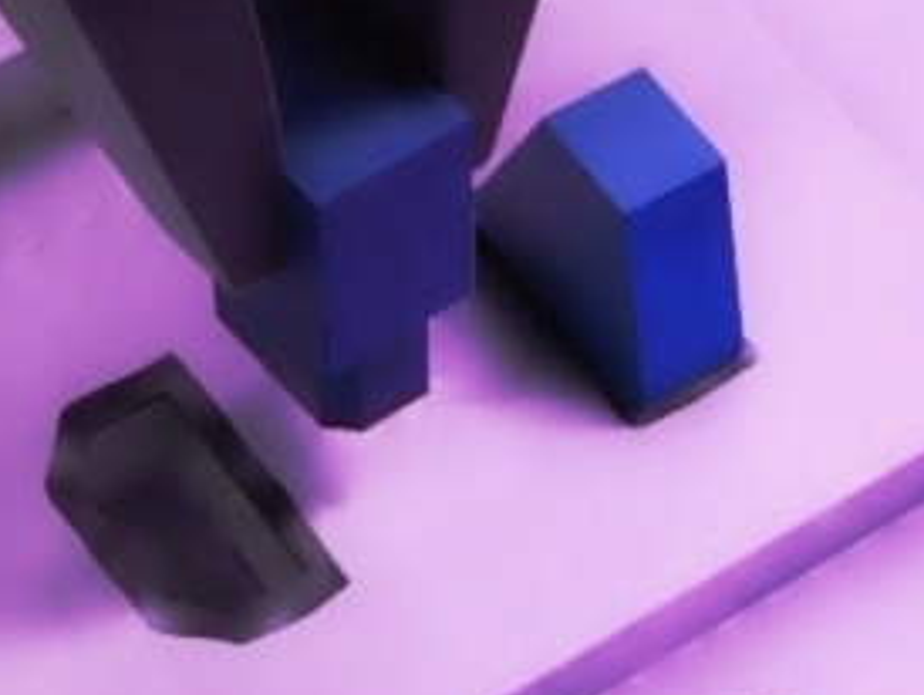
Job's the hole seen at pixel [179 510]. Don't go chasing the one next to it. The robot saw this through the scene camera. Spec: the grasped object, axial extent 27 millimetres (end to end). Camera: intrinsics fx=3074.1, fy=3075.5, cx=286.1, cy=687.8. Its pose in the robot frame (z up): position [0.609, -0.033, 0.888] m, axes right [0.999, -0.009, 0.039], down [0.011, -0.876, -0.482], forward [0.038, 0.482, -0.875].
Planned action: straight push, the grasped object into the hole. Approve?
No. Tilt the grasped object's upper end 5° right and 5° to the near side, pivoting on its leading end. Shift the grasped object 8.7 mm left and 9.0 mm to the near side. Then push it straight in.
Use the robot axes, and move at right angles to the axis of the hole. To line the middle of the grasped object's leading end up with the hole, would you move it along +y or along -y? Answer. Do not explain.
-y
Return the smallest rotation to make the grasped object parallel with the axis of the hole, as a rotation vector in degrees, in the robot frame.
[5, 5, 0]
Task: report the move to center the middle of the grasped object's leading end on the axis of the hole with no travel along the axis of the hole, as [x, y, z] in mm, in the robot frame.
[-9.1, -8.6, 0.0]
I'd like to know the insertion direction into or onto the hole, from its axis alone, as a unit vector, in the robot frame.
[0.00, 0.00, -1.00]
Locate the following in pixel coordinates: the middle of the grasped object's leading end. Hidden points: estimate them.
(313, 344)
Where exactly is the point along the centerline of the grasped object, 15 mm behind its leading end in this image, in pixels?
(303, 194)
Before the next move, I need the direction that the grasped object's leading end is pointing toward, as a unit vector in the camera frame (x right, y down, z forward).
[0.05, 0.56, 0.83]
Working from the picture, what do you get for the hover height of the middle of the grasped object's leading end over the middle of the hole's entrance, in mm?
7.9
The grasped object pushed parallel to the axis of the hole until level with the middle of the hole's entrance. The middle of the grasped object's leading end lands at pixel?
(308, 409)
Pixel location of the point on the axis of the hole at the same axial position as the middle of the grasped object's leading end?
(180, 447)
